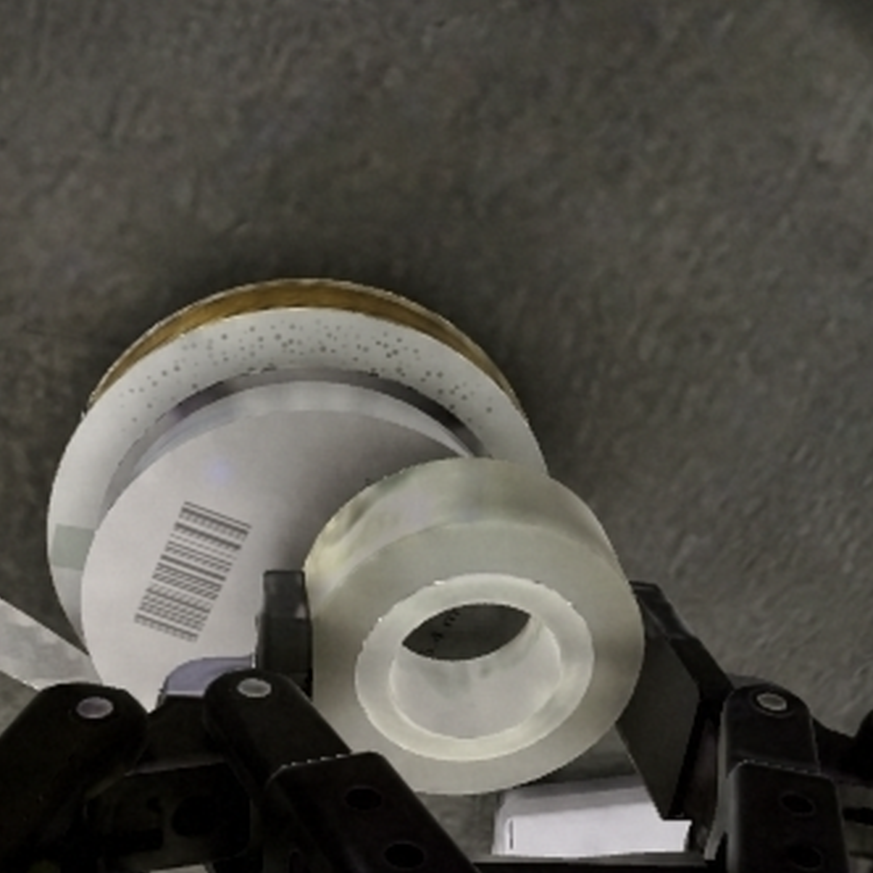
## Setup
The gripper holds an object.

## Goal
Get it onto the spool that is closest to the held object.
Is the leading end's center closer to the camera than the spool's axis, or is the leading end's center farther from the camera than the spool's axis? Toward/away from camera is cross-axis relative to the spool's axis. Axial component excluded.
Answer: Closer
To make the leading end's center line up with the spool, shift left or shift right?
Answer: Left
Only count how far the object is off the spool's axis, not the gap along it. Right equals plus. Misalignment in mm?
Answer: 24.9 mm
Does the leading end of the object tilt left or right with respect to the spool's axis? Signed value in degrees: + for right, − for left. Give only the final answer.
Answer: 1
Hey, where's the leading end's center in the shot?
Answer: (452, 599)
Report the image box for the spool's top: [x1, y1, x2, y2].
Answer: [80, 412, 538, 787]
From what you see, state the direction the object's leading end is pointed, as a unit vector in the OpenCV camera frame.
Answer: [0.03, -0.55, 0.84]
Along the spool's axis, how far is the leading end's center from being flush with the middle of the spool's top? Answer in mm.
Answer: 9.1 mm
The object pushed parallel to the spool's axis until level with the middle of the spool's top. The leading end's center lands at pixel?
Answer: (445, 569)
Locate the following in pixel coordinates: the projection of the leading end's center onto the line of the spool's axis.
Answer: (311, 654)
